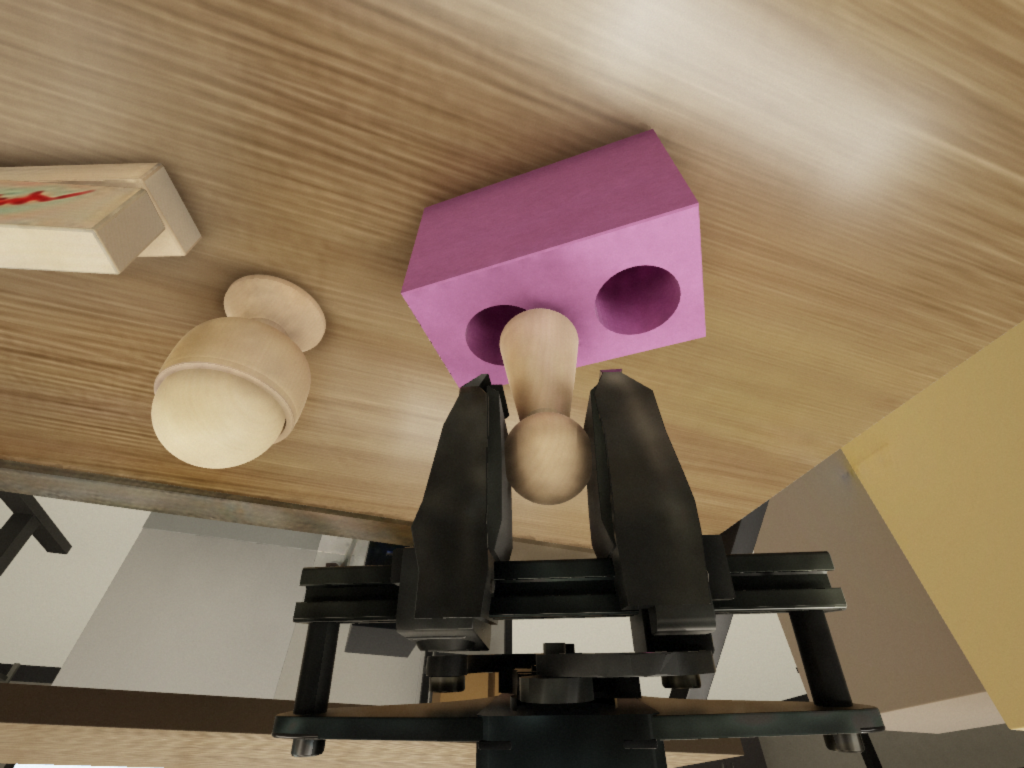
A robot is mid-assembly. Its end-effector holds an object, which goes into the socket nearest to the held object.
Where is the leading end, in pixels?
(538, 343)
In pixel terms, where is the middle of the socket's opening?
(504, 337)
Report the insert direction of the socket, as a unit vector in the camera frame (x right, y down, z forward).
[0.00, -0.72, 0.69]
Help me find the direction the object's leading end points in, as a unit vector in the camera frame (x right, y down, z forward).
[0.01, -0.58, 0.82]
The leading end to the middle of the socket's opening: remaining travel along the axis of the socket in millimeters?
4.7 mm
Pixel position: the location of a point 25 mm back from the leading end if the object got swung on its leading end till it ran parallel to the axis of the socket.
(542, 404)
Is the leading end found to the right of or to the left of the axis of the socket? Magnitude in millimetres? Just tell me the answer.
10.6 mm right
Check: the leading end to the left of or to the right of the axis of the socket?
Right
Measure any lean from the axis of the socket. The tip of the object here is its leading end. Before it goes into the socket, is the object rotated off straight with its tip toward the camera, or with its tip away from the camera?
It's rotated with its tip away from the camera.
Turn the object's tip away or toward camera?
toward
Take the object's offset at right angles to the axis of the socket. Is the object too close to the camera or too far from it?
Too close
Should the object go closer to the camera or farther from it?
Farther
